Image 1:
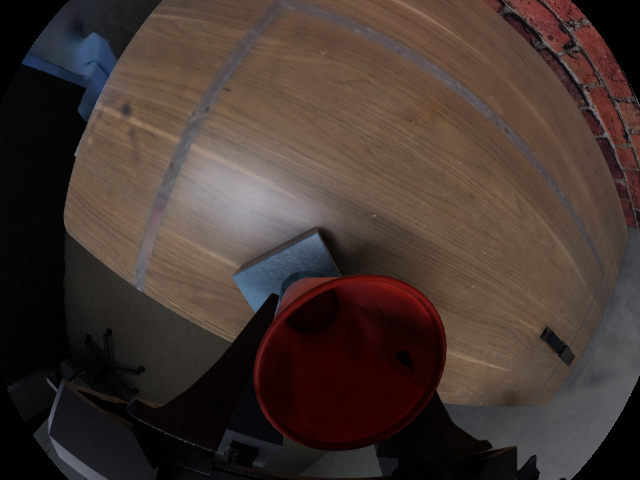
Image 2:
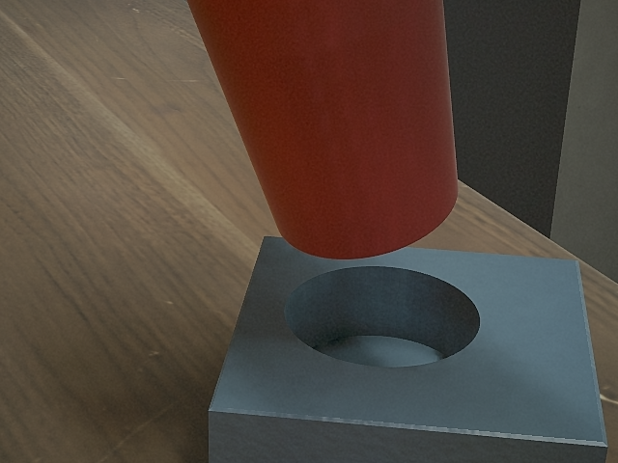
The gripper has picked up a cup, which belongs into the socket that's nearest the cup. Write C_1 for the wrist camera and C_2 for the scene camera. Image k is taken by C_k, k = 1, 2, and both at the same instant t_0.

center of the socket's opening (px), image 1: [306, 296]
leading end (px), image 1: [309, 305]
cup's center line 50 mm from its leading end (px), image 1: [319, 319]
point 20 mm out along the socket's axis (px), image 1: [306, 304]
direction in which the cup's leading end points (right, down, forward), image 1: [-0.17, 0.07, 0.98]
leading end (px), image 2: [366, 203]
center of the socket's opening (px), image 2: [381, 313]
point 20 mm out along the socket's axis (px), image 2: [385, 252]
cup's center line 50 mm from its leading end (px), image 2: [329, 44]
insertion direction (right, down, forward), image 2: [-0.03, 0.89, 0.46]
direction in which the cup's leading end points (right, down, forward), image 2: [0.21, 0.79, 0.57]
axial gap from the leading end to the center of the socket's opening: 37.9 mm
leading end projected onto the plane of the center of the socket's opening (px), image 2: [360, 321]
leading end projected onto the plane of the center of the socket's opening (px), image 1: [309, 289]
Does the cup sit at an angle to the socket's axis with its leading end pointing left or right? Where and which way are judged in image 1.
left
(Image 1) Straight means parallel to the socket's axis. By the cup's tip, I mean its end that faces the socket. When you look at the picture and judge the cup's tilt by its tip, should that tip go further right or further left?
The tip should go further right.
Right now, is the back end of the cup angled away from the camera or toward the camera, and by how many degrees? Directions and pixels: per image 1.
Toward the camera, 15 degrees
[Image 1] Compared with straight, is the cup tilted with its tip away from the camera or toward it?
It's tilted with its tip away from the camera.
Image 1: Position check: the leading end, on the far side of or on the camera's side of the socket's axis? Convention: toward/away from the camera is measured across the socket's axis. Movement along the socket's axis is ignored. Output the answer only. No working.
camera's side
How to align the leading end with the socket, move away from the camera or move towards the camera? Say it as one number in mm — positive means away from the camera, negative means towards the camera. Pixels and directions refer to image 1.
7.6
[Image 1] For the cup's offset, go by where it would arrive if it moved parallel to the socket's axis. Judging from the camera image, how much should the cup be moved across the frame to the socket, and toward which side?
2.9 mm toward the left
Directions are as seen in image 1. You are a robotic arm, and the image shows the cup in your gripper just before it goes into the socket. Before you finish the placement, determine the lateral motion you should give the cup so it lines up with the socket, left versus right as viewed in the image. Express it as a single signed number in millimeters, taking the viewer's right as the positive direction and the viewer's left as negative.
-2.9 mm
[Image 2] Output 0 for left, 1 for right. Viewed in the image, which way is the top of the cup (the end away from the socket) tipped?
0
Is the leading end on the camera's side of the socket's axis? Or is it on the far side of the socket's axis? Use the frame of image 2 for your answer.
camera's side
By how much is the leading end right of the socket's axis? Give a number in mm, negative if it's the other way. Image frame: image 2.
-6.2
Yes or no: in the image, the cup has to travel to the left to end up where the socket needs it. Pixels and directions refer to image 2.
No
